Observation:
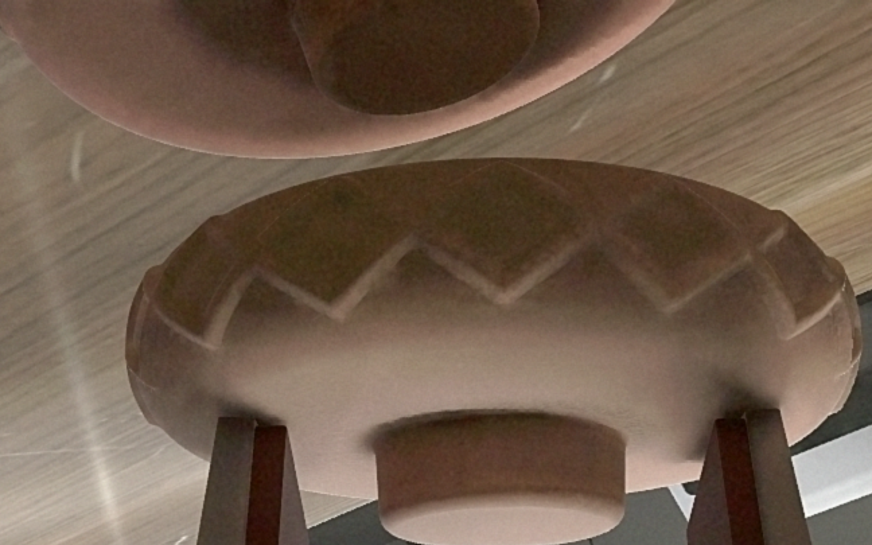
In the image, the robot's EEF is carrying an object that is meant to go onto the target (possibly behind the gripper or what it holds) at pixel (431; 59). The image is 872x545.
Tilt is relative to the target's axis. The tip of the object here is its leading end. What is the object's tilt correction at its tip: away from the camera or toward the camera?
The tip needs 2° toward the camera.

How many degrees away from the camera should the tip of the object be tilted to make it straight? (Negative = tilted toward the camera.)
-2°

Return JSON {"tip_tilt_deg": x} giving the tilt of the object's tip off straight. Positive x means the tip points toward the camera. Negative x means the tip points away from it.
{"tip_tilt_deg": -2}

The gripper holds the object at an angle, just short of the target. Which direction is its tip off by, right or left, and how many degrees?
Right, 15 degrees

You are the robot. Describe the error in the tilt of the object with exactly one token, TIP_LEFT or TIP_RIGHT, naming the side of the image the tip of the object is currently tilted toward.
TIP_RIGHT

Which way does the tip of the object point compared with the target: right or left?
Right

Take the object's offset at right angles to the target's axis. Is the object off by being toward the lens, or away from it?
Away from the lens, 7 mm.

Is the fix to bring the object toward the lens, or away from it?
Toward the lens, 7 mm.
